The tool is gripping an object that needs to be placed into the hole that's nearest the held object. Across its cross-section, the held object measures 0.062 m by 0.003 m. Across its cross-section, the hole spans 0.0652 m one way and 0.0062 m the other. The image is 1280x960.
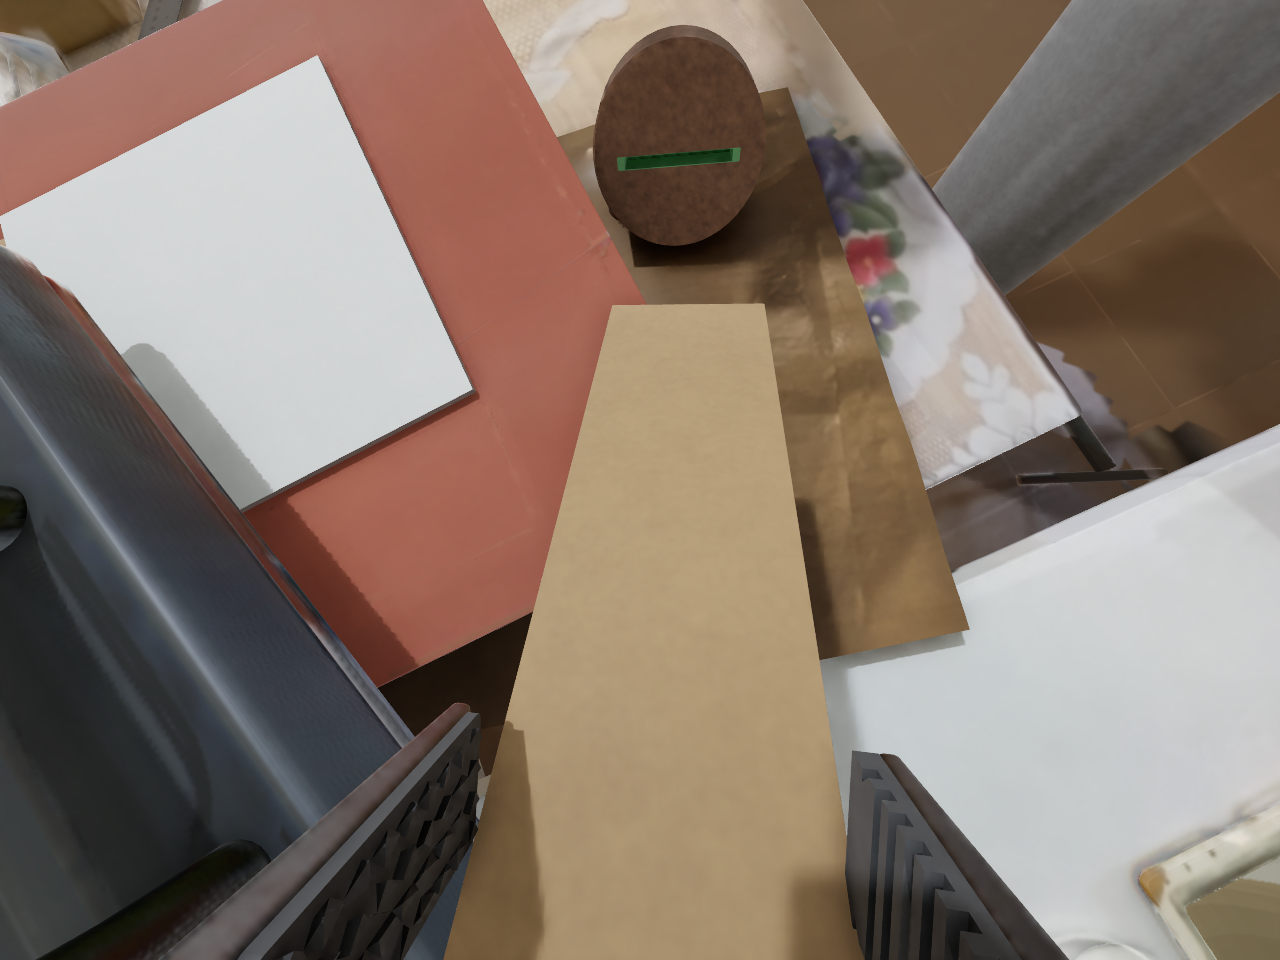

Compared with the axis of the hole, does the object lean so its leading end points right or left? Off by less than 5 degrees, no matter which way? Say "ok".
ok
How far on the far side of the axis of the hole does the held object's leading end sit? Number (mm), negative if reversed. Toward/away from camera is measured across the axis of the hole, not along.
+0.4
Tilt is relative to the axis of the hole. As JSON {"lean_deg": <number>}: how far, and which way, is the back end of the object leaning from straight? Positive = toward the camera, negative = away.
{"lean_deg": 5}
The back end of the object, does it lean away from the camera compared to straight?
No
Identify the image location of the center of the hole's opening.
(678, 159)
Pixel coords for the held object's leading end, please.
(686, 307)
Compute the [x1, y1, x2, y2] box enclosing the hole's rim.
[624, 148, 733, 169]
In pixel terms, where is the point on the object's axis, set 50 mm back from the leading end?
(682, 387)
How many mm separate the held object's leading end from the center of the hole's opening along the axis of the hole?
146.8 mm
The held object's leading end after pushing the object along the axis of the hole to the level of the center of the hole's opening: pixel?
(678, 160)
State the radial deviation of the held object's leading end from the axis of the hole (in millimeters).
0.5 mm
